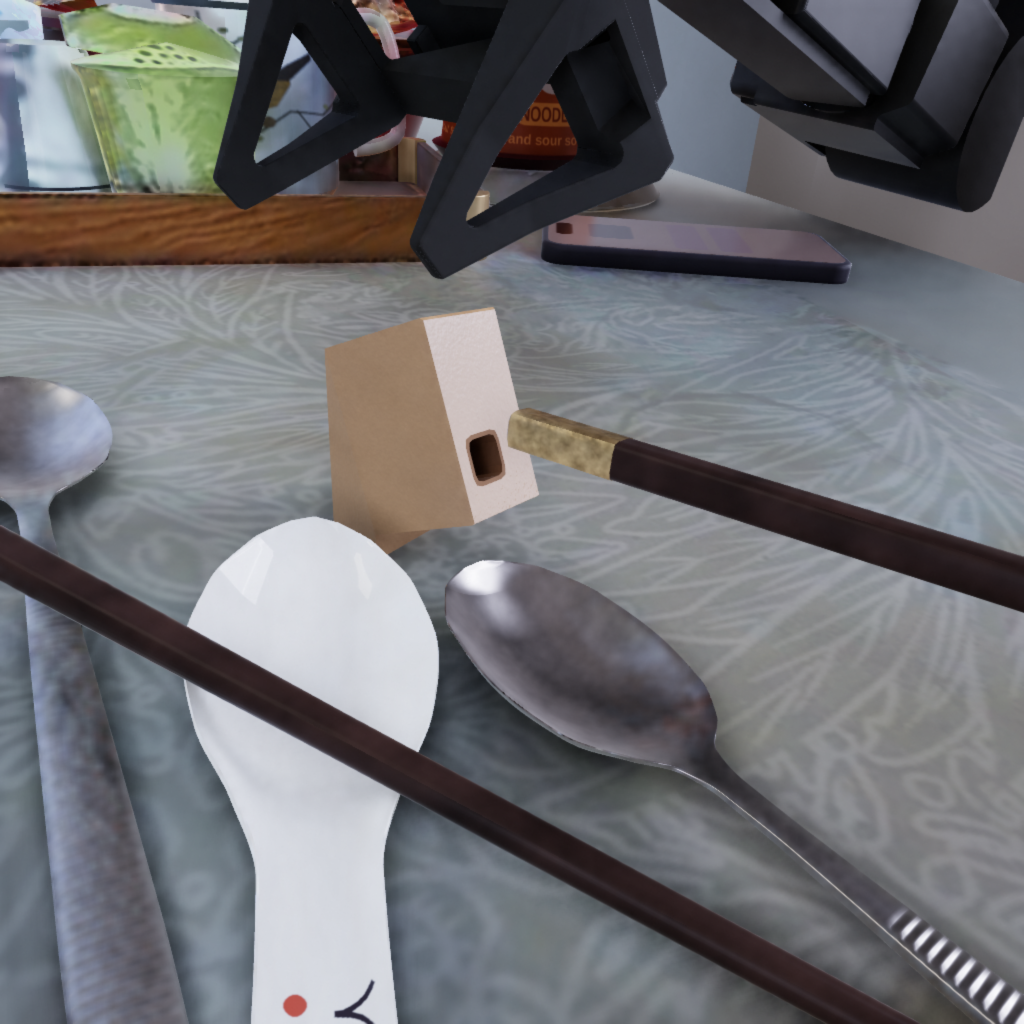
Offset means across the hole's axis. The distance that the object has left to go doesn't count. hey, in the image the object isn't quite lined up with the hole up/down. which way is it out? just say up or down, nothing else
up
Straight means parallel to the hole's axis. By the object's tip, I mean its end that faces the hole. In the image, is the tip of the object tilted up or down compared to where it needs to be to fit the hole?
up
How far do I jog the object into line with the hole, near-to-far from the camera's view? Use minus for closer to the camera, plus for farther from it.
+7 mm
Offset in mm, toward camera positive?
7 mm
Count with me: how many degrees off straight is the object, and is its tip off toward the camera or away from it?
3 degrees, toward the camera.
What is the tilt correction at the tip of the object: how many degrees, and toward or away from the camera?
3° away from the camera
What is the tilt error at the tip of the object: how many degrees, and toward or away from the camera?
3° toward the camera
